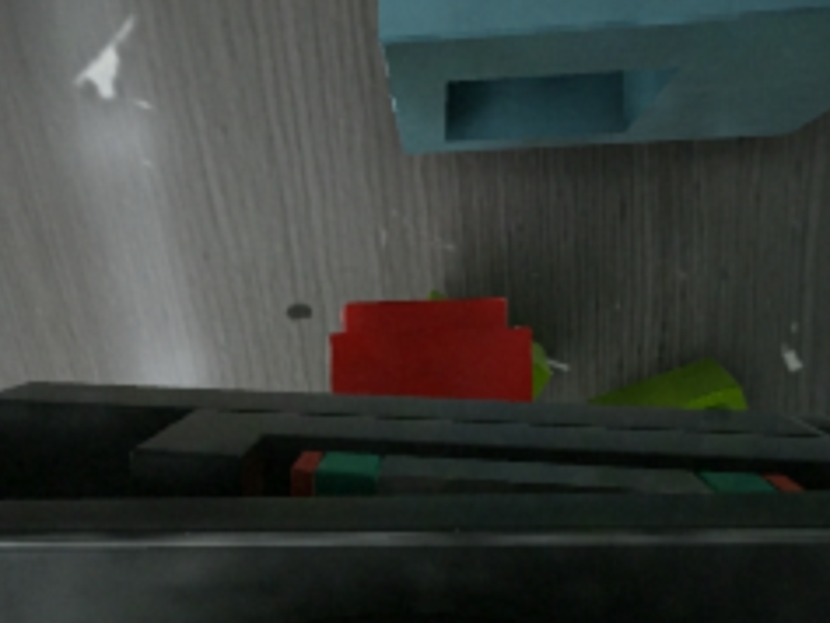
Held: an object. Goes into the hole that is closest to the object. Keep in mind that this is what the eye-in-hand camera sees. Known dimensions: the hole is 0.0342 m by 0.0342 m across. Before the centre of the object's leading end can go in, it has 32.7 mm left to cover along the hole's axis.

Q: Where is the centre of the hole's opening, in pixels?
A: x=545, y=110
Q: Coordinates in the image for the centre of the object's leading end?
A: x=417, y=303
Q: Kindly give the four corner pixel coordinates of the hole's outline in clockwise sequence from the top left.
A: x=446, y=81, x=681, y=67, x=624, y=132, x=445, y=142
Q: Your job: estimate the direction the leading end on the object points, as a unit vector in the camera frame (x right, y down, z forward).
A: [-0.03, -1.00, -0.05]
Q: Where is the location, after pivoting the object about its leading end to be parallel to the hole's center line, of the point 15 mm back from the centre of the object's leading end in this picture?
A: x=418, y=388
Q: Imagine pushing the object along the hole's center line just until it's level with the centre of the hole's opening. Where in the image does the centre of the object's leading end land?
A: x=414, y=116
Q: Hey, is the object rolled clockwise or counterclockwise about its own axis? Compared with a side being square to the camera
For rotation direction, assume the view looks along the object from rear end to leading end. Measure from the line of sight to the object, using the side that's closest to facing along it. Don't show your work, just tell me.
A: clockwise
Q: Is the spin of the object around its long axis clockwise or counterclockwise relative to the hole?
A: clockwise
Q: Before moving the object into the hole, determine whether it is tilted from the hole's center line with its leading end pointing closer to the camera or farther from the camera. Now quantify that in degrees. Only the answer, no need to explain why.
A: 0°
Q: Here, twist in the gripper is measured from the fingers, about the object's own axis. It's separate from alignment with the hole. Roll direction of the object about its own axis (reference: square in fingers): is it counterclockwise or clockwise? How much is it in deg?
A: clockwise, 8°
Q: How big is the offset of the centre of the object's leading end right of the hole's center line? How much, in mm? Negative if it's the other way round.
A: -22.5
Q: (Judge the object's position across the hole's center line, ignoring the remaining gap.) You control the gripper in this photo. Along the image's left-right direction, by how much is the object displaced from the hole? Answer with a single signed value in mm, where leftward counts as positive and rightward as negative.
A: +22.5 mm
